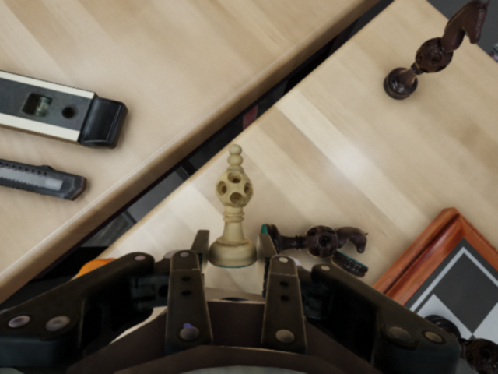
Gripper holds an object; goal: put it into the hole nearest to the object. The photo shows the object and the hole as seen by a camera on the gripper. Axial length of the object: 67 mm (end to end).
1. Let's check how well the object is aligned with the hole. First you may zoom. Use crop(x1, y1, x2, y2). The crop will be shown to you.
crop(140, 120, 390, 370)
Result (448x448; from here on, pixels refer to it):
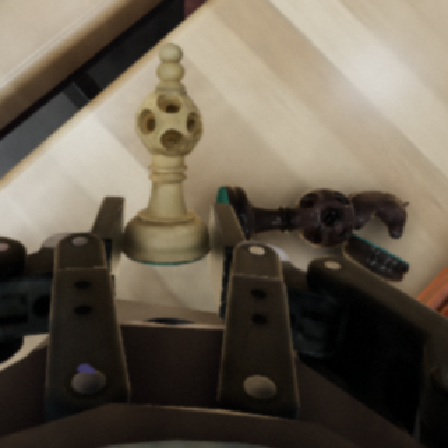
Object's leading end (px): [166, 250]
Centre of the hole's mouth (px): [166, 340]
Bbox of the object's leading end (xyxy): [121, 236, 211, 267]
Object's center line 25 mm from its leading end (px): [166, 175]
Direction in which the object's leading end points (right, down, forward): [-0.02, 1.00, 0.09]
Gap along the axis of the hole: 28.5 mm
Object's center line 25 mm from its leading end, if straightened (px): [167, 175]
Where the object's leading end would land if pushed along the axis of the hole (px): [164, 334]

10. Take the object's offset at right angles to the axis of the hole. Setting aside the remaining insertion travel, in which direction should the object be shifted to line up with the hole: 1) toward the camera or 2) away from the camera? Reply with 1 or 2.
1

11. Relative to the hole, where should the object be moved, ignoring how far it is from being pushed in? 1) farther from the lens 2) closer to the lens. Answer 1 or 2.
2

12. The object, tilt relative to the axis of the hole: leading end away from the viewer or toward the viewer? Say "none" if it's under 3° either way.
none
